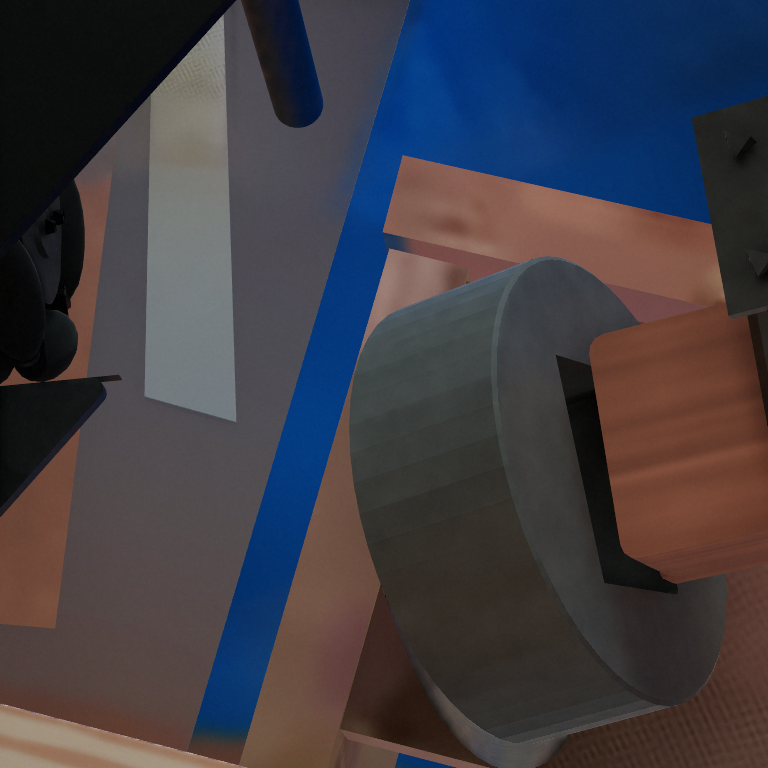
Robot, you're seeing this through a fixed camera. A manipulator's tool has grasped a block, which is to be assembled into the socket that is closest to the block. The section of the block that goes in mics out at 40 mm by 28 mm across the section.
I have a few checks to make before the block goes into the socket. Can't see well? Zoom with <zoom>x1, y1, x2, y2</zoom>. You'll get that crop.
<zoom>378, 270, 768, 660</zoom>
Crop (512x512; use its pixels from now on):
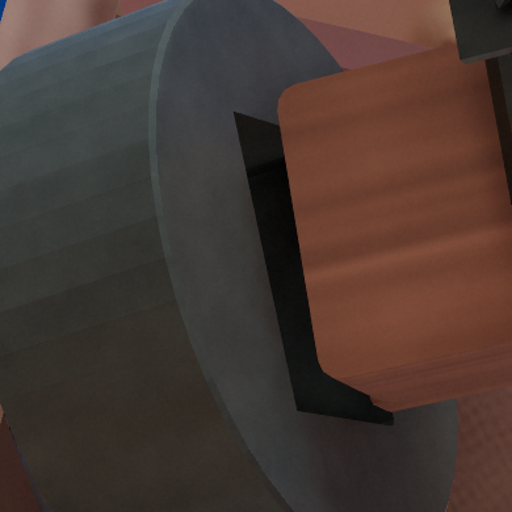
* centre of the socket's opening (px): [315, 271]
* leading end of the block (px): [331, 254]
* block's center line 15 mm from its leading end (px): [437, 229]
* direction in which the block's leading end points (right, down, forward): [-0.91, 0.23, 0.35]
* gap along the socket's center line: 4.9 mm
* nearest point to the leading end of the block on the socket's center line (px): [346, 261]
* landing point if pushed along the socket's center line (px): [299, 264]

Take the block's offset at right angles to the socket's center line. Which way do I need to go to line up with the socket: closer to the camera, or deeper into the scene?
Deeper into the scene.

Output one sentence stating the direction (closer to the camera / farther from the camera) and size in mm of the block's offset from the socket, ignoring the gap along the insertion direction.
The block is 4.2 mm closer to the camera.

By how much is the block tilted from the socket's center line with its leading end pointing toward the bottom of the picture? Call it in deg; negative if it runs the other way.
-4

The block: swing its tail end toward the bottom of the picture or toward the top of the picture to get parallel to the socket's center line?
up

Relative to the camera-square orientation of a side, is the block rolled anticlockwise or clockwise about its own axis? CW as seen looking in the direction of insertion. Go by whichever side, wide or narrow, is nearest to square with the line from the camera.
clockwise

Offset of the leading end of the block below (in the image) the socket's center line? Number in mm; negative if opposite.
-1.5

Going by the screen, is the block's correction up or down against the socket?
The correction is down on the screen.

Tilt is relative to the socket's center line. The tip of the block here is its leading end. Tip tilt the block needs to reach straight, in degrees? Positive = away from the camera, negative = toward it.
+8°

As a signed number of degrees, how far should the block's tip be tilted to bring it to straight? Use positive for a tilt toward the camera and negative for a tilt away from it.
-8°
